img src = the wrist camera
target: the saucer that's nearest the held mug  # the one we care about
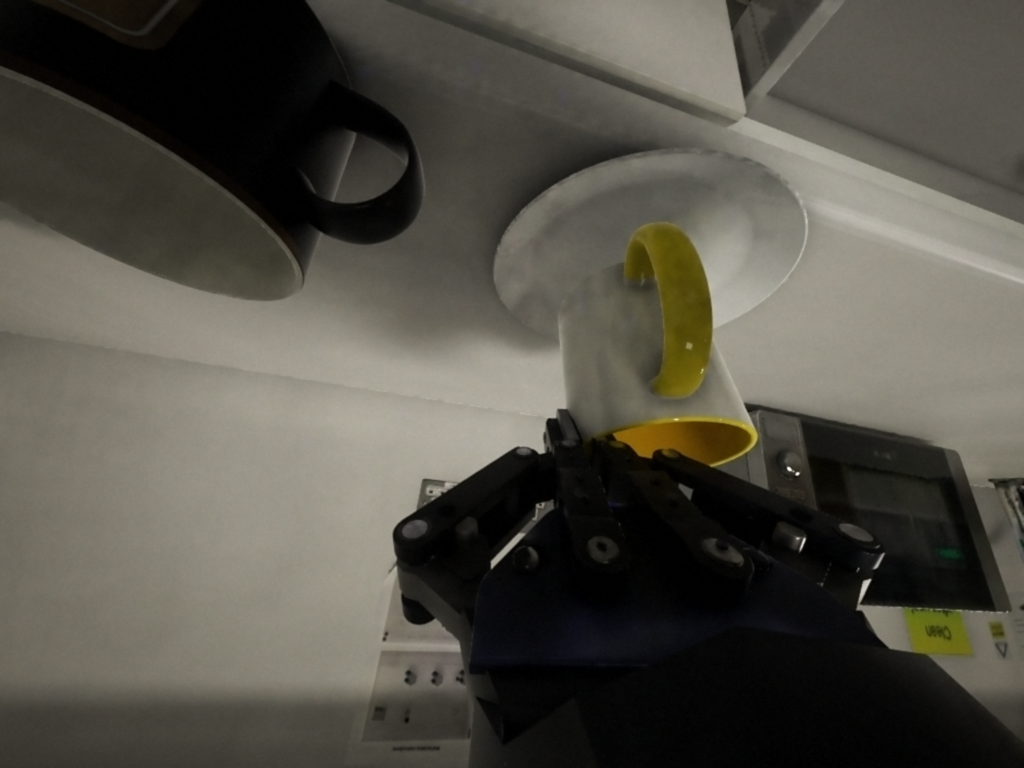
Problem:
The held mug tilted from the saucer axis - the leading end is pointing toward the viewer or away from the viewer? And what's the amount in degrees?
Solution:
11° away
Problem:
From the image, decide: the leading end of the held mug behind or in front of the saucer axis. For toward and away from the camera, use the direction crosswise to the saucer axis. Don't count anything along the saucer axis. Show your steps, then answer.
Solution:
Leading end at (620, 312), saucer at (625, 287)
Gap along the axis ≈ 28.1 mm
Pushed straight in, it lands at (620, 275)
Its miss has a component of 12.9 px toward the viewer
Scale that way ≈ 0.9 px/mm
Offset = 12.9 / 0.9 = 14.3 mm
So: in front
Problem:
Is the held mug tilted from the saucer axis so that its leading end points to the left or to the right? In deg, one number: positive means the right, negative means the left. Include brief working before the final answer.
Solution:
Leading end at (620, 312)
50 mm back along its center line: (636, 377)
If it were straight, that would be at (620, 385)
The difference has a component of 15.6 px to the right
At about 1.86 px/mm, that's 15.6 / 1.86 = 8.4 mm
Its tail end leans asin(8.4 / 50) = 10° that way, so its leading end points to the left
So: -10
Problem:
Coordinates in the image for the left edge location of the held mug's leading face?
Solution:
(559, 324)
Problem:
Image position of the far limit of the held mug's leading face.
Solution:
(622, 348)
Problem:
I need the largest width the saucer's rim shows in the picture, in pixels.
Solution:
307
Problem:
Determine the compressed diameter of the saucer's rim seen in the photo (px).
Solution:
181
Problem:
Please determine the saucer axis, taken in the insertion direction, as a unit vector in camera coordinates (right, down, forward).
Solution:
[0.11, -0.94, 0.31]
